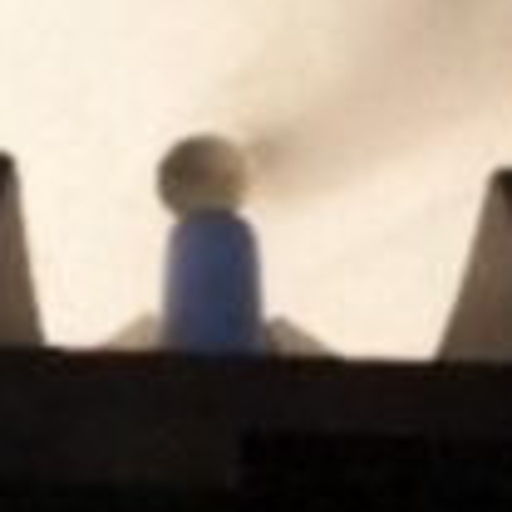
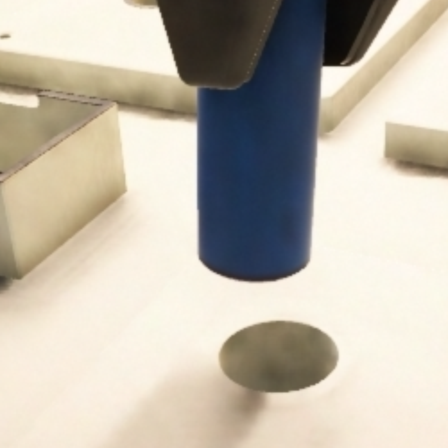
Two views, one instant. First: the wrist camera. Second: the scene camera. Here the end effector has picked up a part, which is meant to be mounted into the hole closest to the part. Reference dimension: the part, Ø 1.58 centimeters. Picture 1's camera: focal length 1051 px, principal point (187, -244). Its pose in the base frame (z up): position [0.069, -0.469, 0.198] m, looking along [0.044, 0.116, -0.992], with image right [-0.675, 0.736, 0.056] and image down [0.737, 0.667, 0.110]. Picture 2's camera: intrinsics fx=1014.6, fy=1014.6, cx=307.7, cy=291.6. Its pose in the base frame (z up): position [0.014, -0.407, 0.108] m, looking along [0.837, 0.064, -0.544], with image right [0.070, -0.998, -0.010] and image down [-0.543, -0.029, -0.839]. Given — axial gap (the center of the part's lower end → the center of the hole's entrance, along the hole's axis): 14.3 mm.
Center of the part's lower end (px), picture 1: (211, 250)
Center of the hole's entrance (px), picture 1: (205, 179)
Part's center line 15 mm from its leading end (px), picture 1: (212, 307)
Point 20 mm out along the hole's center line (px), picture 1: (214, 242)
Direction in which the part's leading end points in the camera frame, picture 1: [0.02, -0.11, 0.99]
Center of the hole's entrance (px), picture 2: (278, 354)
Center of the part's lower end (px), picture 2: (254, 256)
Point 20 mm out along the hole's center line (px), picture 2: (274, 234)
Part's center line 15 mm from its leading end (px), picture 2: (257, 156)
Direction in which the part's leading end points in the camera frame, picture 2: [-0.05, 0.86, 0.50]
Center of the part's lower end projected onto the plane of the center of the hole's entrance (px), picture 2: (258, 339)
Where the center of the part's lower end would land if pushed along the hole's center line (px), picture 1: (205, 204)

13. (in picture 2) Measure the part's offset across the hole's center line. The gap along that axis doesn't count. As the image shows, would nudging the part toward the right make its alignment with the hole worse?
No

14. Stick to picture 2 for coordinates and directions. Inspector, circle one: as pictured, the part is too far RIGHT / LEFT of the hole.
Left

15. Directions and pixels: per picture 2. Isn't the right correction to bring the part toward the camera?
Yes

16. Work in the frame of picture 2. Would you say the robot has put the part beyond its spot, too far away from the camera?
Yes

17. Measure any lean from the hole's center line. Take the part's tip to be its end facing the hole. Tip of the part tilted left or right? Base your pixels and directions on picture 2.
Left

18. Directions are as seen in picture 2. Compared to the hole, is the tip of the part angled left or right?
Left.

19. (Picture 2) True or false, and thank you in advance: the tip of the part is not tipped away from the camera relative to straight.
True

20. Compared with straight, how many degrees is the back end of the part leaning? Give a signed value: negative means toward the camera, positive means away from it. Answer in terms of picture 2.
+3°
